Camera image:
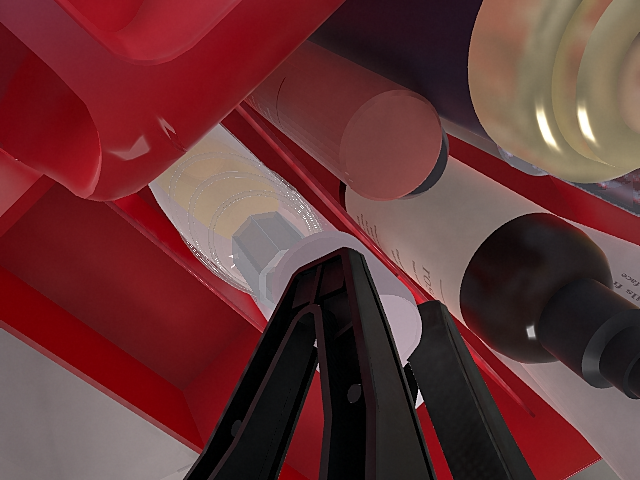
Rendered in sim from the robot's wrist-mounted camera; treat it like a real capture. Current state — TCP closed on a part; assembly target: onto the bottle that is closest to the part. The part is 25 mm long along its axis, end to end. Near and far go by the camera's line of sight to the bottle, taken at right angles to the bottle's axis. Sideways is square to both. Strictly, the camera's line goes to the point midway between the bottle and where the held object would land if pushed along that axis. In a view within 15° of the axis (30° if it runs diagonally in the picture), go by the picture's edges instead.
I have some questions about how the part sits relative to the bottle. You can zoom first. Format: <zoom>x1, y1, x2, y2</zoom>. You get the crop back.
<zoom>160, 210, 400, 450</zoom>
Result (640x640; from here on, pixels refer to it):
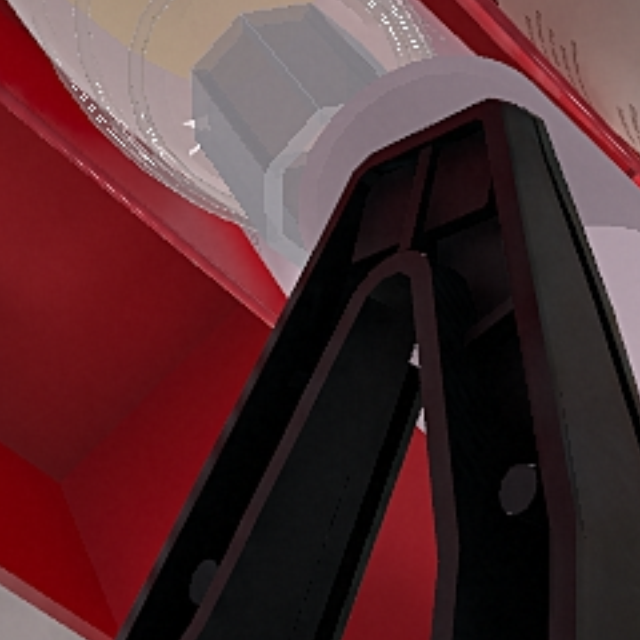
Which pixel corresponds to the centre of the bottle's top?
[358, 190]
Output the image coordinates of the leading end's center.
[431, 183]
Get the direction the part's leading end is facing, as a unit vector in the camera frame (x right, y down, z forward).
[-0.38, -0.44, 0.81]
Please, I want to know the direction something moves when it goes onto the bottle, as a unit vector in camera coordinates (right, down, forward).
[-0.38, -0.40, 0.84]
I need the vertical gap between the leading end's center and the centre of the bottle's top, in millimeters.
9.7 mm
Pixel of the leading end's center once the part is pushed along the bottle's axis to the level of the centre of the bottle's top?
[383, 128]
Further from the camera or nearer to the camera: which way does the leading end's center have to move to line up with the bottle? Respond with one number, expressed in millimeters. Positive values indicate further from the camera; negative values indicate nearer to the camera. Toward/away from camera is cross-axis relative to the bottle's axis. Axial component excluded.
3.0
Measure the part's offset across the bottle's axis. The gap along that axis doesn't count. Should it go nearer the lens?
No
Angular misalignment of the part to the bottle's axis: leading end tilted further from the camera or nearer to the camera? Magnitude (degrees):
nearer, 2.2 degrees
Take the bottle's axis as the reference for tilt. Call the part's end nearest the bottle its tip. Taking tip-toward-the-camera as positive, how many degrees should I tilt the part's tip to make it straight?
-2.2 degrees
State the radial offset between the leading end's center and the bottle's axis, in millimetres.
5.5 mm
